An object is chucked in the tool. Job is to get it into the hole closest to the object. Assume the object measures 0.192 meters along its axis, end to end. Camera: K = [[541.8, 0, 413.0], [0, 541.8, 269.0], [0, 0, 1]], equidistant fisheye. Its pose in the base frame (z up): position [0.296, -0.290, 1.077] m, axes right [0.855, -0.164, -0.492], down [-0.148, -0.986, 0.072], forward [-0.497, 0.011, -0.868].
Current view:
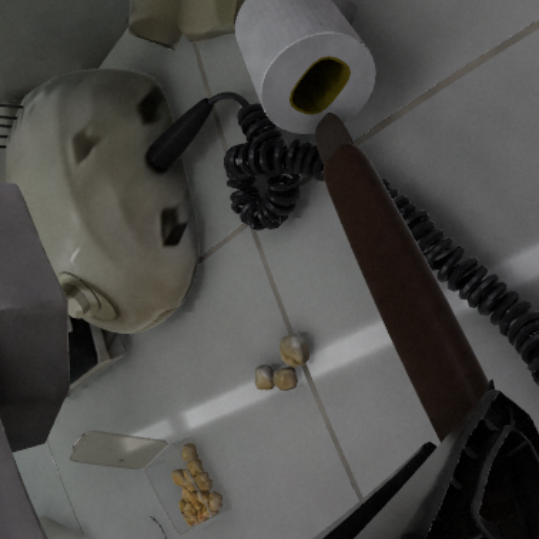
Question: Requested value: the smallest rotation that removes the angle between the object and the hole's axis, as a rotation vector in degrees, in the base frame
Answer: [1, 1, 1]

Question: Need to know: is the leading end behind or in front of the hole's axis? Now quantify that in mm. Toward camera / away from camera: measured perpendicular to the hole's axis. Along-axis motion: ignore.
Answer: 14 mm behind

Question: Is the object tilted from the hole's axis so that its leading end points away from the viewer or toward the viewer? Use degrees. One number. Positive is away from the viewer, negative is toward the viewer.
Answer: 0.9

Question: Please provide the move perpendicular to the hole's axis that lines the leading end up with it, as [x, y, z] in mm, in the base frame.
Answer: [8.2, 8.4, 9.2]

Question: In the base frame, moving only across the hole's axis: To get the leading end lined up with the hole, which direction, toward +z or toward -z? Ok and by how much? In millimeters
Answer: 9 mm +z

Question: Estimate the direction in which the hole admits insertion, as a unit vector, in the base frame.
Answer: [-0.49, 0.82, -0.30]

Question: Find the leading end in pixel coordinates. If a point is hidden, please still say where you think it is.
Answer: (322, 120)

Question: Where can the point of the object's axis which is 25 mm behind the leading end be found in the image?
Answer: (342, 161)

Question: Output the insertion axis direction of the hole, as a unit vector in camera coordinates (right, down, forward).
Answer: [-0.41, -0.75, 0.52]

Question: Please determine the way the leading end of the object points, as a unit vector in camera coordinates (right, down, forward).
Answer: [-0.39, -0.76, 0.53]

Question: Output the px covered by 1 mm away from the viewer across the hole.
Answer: 2.2

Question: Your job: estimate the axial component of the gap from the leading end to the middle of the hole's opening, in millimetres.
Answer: 1

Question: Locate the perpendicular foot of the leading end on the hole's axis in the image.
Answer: (320, 87)

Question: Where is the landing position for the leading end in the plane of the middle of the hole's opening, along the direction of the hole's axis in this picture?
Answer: (321, 118)
